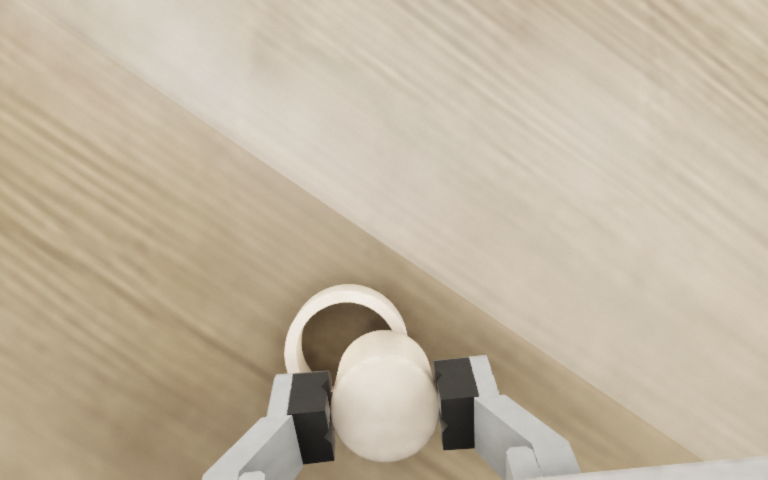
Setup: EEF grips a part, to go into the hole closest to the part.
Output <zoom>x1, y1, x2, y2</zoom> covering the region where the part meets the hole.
<zoom>240, 160, 560, 480</zoom>
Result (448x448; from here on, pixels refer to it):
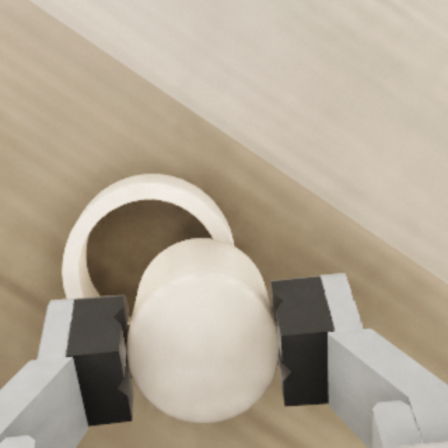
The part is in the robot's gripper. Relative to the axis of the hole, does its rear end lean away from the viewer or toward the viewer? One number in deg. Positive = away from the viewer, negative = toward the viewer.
0
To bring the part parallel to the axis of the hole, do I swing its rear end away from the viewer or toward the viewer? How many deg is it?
0 deg
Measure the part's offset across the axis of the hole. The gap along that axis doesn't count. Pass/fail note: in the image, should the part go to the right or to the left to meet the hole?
To the left
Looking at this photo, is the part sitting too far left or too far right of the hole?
It's sitting too far right.
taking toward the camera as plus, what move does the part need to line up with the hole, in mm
+5.1 mm
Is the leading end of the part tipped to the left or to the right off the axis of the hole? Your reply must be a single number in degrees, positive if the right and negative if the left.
0
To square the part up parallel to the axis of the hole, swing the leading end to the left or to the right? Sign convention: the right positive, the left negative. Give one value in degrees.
0
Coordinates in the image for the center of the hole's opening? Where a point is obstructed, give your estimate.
[149, 271]
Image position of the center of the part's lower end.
[202, 300]
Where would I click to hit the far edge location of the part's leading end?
[197, 363]
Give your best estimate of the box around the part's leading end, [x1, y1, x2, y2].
[137, 237, 266, 362]
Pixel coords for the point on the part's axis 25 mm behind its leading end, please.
[203, 342]
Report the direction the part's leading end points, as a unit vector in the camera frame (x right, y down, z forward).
[-0.01, -0.08, 1.00]
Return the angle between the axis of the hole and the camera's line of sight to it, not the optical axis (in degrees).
16 deg
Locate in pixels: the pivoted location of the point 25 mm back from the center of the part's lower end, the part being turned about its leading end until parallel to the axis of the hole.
[203, 342]
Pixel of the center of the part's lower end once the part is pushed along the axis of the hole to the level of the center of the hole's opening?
[201, 296]
